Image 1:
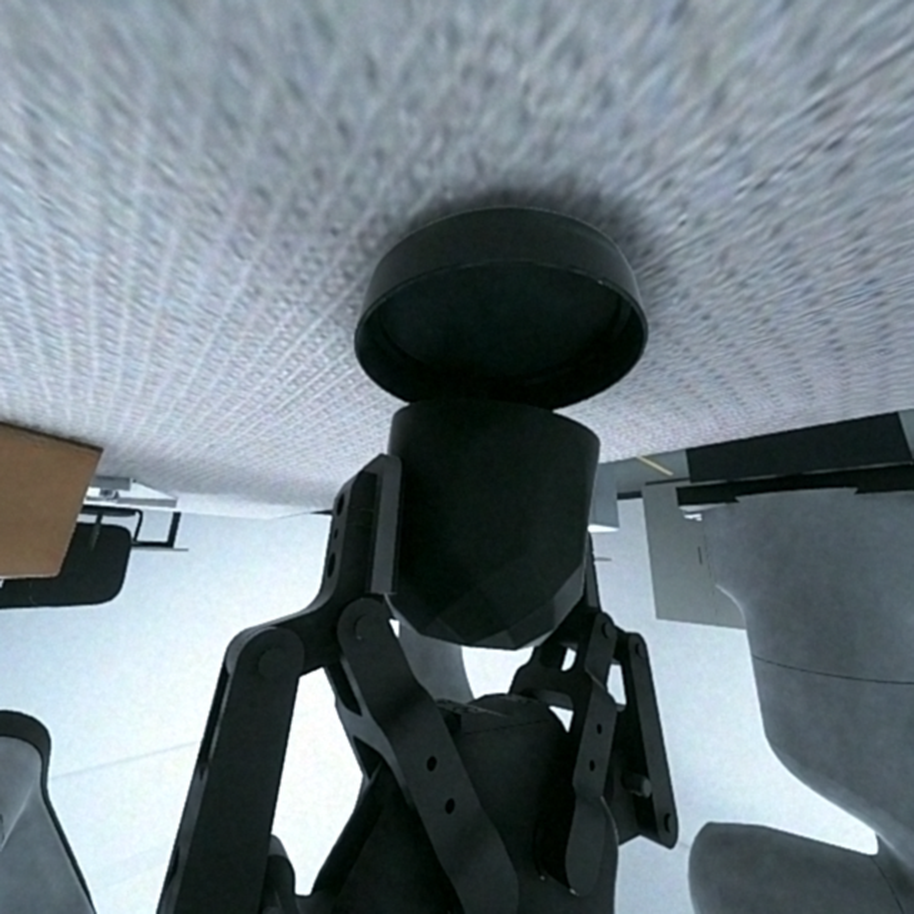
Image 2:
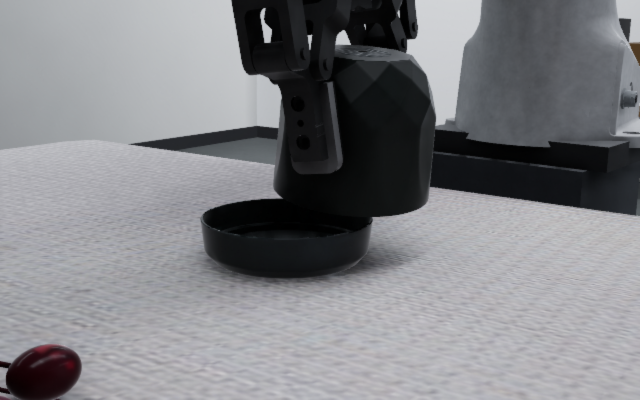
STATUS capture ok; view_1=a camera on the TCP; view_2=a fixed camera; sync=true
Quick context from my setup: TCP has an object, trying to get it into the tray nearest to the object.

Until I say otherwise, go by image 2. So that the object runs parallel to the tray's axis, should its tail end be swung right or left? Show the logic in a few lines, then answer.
Leading end at (350, 189)
50 mm back along its center line: (359, 86)
If it were straight, that would be at (352, 84)
The difference has a component of 6.4 px right
At about 2.17 px/mm, that's 6.4 / 2.17 = 2.9 mm
Its tail end leans asin(2.9 / 50) = 3° that way, so its leading end points left
Final answer: Left
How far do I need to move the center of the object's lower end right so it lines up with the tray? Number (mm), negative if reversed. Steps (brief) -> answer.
Leading end at (350, 189), tray at (286, 216)
Gap along the axis ≈ 12.2 mm
Pushed straight in, it lands at (350, 214)
Its miss has a component of 63.2 px right
Scale that way ≈ 2.1 px/mm
Offset = 63.2 / 2.1 = 30.1 mm
Final answer: -30.1
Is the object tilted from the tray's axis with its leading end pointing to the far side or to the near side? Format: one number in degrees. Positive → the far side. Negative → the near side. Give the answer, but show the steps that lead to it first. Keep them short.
If it were straight, the object would be seen about 78° from end-on
It's seen about 72° from end-on
Its tail end leans 78 - 72 = 6° to the near side, so its leading end points to the far side
Final answer: 6
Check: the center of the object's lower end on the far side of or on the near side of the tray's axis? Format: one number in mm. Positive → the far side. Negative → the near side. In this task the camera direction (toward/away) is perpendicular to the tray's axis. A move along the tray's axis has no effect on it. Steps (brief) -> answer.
Image 2: leading end at (350, 189), tray at (286, 216)
Image 1: leading end at (492, 439), tray at (495, 366)
Let g be the gap along the axis, d the offset away from image 2's camera, and s the offset to the right in image 2
s ≈ 30.2 mm
In image 2 it looks 13.1 mm out along the axis: 0.97 g + 0.24 d - 0.01 s = 13.1
In image 1 it looks -1.1 mm across the axis (right is positive): 0.97 d - 0.24 s = -1.1
Solving: g = 12.2 mm, d = 6.3 mm
Final answer: 6.3
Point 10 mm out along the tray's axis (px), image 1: (495, 397)
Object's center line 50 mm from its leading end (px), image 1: (473, 580)
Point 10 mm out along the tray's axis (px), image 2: (287, 196)
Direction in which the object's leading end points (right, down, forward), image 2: [-0.07, 0.94, 0.33]
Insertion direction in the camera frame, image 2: [-0.01, 0.98, 0.22]
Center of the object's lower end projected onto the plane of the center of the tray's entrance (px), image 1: (492, 408)
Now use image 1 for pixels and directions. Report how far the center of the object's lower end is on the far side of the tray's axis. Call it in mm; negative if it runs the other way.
30.8
